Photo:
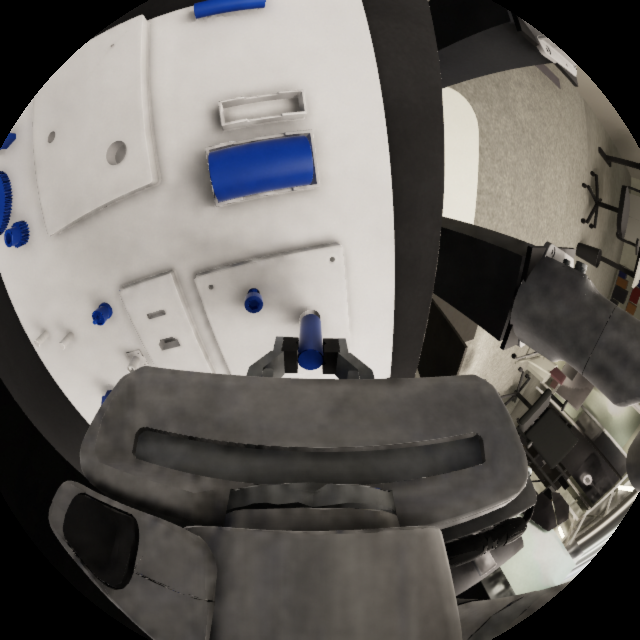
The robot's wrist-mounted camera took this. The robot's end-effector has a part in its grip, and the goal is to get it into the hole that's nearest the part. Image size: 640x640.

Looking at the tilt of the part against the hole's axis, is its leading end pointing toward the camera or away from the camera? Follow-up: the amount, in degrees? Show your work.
Leading end at [310, 322]
30 mm back along its center line: [310, 343]
If it were straight, that would be at [320, 344]
The difference has a component of 3.8 px toward the camera
At about 1.17 px/mm, that's 3.8 / 1.17 = 3.2 mm
Its tail end leans asin(3.2 / 30) = 6° that way, so its leading end points away from the camera
Answer: 6° away
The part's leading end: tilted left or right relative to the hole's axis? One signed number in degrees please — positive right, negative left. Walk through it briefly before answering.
Leading end at [310, 322]
30 mm back along its center line: [310, 343]
If it were straight, that would be at [320, 344]
The difference has a component of 8.6 px left
At about 1.47 px/mm, that's 8.6 / 1.47 = 5.9 mm
Its tail end leans asin(5.9 / 30) = 11° that way, so its leading end points right
Answer: 11
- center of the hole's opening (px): [309, 319]
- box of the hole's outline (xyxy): [299, 309, 320, 328]
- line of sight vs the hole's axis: 31°
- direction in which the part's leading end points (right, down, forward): [-0.03, -0.46, 0.89]
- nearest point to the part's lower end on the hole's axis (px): [311, 322]
